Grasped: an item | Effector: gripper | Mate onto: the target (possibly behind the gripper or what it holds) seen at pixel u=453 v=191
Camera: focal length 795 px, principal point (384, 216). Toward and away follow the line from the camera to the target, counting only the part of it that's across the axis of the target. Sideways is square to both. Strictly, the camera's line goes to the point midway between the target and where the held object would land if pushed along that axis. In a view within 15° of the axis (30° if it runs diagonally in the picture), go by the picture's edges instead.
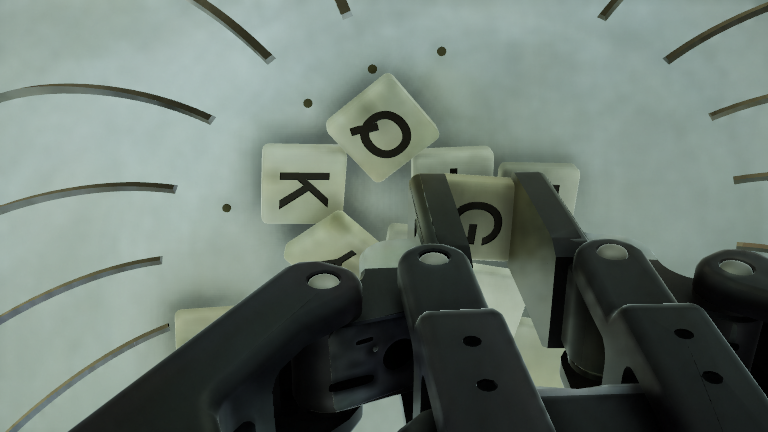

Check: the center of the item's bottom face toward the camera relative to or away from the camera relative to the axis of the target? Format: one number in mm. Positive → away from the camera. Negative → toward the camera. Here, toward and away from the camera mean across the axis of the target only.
2
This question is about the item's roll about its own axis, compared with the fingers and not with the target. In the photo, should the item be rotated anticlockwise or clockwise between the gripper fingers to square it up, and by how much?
It should be rotated 5.3° anticlockwise between the fingers.
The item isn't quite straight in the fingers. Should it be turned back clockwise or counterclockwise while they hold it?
It should be turned back counterclockwise, 5.3 degrees.
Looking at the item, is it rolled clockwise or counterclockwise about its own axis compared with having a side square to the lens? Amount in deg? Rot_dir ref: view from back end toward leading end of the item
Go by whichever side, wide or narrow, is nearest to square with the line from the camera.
clockwise, 28.3°
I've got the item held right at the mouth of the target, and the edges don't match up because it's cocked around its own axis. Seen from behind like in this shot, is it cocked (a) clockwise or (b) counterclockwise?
a
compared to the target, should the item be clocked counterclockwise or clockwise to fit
counterclockwise
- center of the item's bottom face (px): (472, 213)
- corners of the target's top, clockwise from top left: (413, 154), (495, 151), (492, 226), (412, 230)
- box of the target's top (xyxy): [412, 151, 495, 230]
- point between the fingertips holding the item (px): (473, 213)
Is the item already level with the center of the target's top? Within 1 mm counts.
no
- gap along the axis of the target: 10 mm
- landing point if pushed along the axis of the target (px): (464, 194)
